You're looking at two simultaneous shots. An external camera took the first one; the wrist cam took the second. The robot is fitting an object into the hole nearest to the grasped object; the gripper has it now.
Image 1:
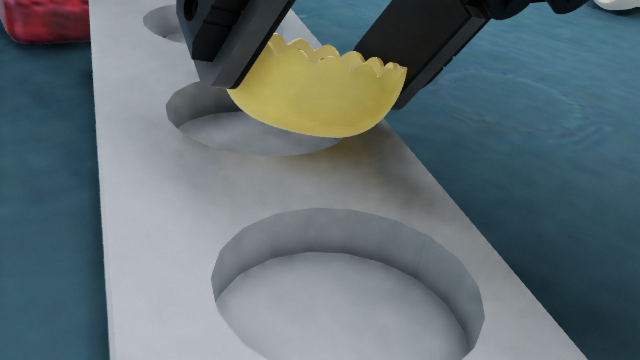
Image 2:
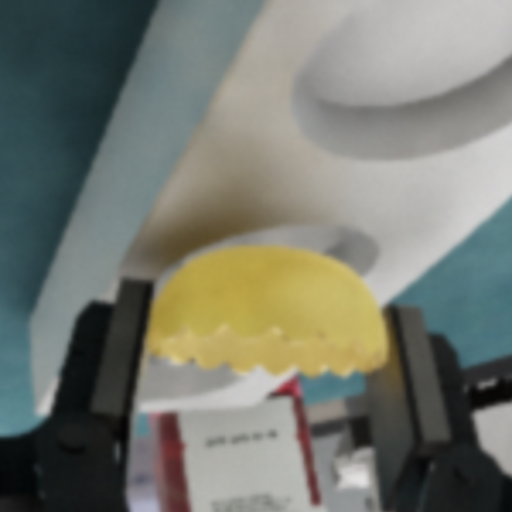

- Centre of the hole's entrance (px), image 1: [260, 111]
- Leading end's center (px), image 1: [298, 124]
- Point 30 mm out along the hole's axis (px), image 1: [268, 3]
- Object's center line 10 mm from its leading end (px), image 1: [306, 86]
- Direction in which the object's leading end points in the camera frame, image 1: [-0.22, 0.94, 0.25]
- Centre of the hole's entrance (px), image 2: [268, 277]
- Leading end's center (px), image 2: [272, 262]
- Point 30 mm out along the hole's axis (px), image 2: [294, 407]
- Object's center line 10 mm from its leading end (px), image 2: [268, 311]
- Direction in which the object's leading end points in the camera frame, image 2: [0.11, -0.87, 0.47]
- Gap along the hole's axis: 0.35 cm
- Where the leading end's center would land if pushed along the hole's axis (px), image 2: [269, 247]
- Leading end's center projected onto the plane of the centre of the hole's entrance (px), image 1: [297, 136]
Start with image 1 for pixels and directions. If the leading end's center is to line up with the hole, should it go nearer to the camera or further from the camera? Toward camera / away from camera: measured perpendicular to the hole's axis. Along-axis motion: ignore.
Further
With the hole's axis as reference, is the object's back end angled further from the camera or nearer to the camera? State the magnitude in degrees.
15° further
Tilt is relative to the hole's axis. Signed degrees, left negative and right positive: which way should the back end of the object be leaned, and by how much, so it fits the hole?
-6°
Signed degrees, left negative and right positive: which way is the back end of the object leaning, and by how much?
+6°
